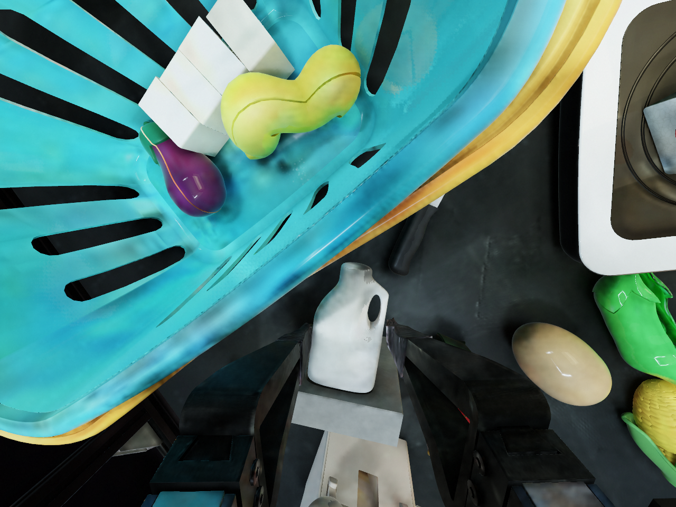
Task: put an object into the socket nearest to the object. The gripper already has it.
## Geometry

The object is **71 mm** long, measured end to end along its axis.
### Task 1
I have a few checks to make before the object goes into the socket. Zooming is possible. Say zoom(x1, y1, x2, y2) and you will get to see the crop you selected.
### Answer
zoom(220, 220, 460, 460)
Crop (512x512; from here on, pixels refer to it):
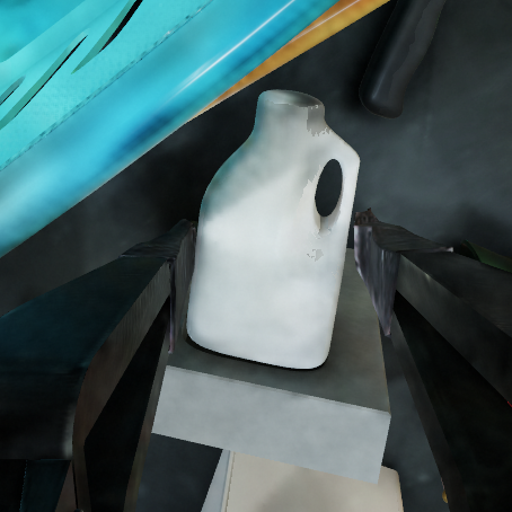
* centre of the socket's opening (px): [257, 324]
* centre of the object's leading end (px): [258, 329]
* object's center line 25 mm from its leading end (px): [269, 252]
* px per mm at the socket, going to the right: 3.3
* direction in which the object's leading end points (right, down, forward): [-0.13, 0.98, 0.18]
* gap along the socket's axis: 1.2 mm
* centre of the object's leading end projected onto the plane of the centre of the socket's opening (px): [258, 332]

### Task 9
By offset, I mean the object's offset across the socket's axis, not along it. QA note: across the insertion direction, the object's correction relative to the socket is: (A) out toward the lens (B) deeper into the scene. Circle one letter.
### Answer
B

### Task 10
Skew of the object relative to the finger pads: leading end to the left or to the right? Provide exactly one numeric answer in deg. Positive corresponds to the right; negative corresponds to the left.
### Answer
-7

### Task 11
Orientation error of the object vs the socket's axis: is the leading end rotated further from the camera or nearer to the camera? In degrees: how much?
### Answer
3 degrees nearer
